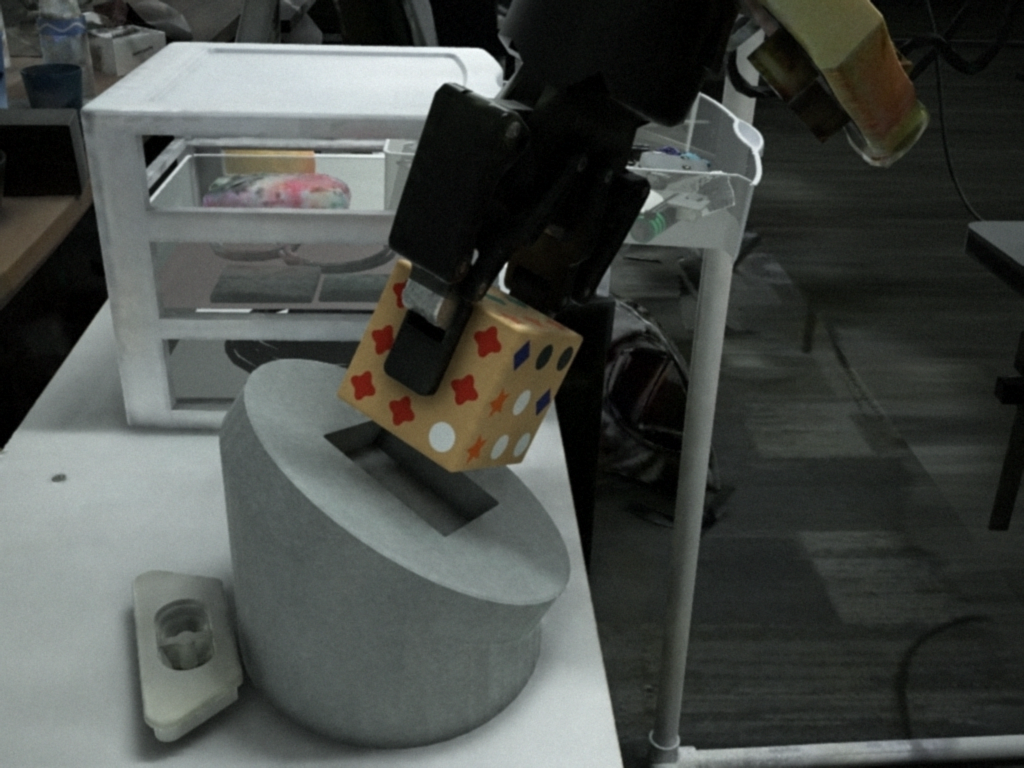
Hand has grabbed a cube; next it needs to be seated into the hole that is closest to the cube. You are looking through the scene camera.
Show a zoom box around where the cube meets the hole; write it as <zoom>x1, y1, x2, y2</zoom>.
<zoom>250, 180, 660, 590</zoom>
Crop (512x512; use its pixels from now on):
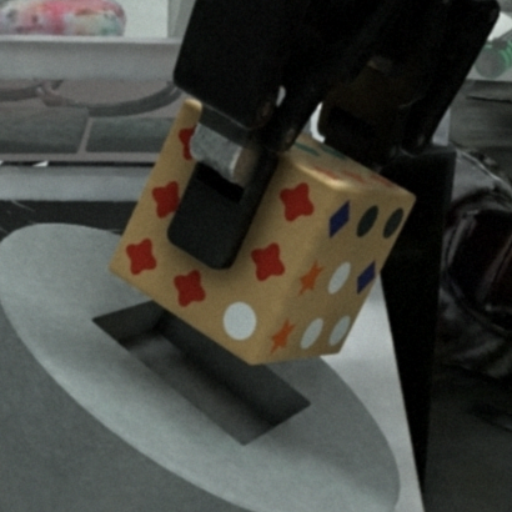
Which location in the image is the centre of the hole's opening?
[206, 363]
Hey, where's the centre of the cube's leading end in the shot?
[226, 314]
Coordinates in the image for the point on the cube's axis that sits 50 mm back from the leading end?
[294, 171]
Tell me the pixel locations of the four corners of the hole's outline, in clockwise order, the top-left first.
[89, 319], [175, 292], [312, 403], [243, 446]
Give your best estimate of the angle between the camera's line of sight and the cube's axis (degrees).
74.1 degrees
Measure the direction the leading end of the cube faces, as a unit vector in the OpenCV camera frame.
[-0.43, 0.88, 0.21]
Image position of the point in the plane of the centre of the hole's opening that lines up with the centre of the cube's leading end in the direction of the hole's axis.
[196, 358]
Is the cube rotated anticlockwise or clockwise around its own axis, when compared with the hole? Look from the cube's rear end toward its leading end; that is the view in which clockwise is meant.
clockwise
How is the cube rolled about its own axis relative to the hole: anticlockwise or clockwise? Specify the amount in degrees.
clockwise, 9.6 degrees
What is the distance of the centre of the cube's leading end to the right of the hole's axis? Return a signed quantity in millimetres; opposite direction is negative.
-3.7
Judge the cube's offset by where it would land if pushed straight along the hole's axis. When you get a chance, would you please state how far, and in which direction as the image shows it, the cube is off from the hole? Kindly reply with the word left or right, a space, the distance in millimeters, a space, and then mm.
left 3.7 mm
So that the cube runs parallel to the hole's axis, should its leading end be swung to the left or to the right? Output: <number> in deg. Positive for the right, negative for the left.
-8.2
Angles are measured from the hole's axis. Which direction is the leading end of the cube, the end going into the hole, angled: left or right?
right
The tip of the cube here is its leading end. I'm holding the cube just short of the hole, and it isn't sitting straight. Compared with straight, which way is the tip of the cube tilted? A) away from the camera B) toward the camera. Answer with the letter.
B
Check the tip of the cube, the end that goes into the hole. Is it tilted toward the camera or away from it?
Toward the camera
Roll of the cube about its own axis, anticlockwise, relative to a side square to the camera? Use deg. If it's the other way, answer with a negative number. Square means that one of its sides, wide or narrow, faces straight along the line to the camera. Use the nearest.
-26.4
